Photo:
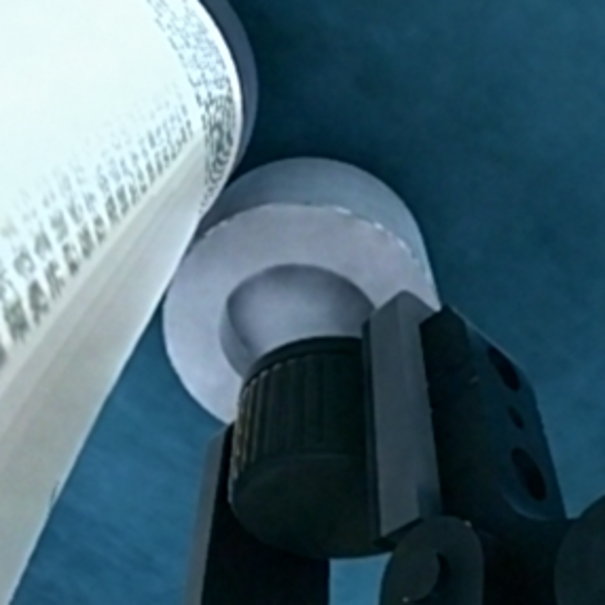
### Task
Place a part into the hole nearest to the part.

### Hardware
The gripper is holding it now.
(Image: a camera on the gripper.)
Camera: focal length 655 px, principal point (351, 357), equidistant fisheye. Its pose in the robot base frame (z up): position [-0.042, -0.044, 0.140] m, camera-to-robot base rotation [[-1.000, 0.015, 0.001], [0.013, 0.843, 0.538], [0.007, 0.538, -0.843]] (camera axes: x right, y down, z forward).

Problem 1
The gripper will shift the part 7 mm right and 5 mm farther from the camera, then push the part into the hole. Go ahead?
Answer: No. That move goes the wrong way. Swing the part's back end 12° closer to the camera, pivoting on its leading end. Move the part 7 mm left and 5 mm farther from the camera. Then slide it straight in.
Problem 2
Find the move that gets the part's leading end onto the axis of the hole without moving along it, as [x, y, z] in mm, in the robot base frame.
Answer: [7.6, 4.5, 0.0]
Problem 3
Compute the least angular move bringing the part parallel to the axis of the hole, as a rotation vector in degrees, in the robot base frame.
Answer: [12, 1, 0]
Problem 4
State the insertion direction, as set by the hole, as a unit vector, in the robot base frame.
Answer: [0.00, 0.00, -1.00]
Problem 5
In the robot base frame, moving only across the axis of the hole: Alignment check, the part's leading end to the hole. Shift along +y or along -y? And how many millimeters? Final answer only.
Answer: +y, 4 mm
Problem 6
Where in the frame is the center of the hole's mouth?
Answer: (300, 337)
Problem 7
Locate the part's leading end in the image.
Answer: (337, 405)
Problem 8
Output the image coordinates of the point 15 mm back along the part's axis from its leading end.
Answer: (338, 486)
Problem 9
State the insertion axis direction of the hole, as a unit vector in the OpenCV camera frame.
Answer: [-0.01, -0.54, 0.84]
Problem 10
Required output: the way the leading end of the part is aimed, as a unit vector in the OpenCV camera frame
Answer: [-0.02, -0.70, 0.71]
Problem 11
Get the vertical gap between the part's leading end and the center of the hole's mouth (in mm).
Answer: 28 mm
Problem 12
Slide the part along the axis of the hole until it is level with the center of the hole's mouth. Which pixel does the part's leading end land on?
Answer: (338, 317)
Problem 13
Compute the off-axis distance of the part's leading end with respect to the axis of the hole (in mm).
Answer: 9 mm
